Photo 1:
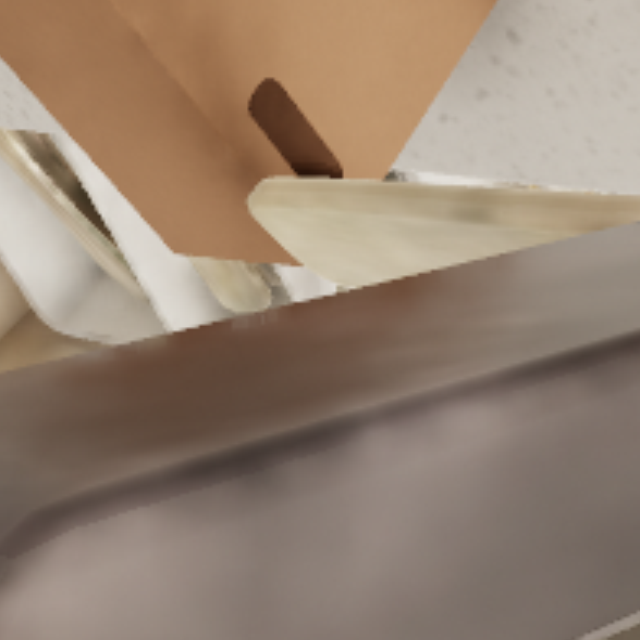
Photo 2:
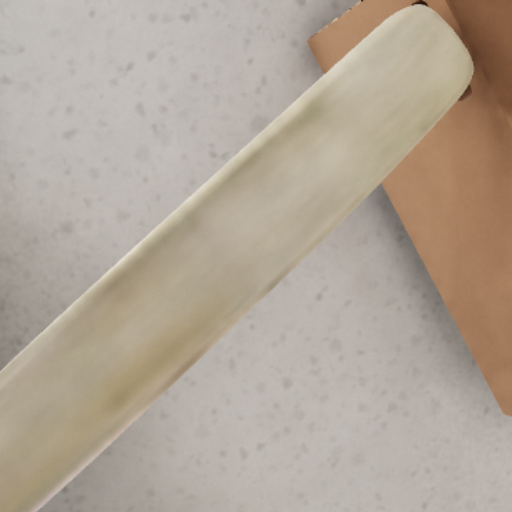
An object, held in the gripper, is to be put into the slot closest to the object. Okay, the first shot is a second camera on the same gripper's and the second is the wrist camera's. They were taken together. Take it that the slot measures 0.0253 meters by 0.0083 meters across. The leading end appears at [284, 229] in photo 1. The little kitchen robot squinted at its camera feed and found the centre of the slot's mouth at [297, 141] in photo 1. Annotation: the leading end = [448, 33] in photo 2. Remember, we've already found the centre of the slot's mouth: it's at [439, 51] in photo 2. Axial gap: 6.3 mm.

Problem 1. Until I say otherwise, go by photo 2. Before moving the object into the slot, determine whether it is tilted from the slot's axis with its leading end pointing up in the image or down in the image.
up
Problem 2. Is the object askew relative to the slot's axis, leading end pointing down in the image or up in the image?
up
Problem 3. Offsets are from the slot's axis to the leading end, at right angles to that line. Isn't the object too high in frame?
Yes
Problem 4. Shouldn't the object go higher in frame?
No
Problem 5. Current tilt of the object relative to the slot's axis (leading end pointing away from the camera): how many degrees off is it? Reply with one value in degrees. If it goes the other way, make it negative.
10
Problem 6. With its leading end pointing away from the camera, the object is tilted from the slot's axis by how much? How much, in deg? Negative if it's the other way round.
10
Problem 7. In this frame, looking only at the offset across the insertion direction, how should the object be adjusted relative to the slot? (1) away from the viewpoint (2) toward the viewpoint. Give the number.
1
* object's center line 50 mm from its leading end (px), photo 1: [460, 247]
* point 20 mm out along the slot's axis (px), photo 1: [387, 144]
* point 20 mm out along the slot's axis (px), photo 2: [366, 92]
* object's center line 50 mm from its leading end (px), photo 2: [293, 182]
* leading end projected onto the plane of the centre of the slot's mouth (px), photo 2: [473, 19]
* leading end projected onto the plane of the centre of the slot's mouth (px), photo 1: [257, 227]
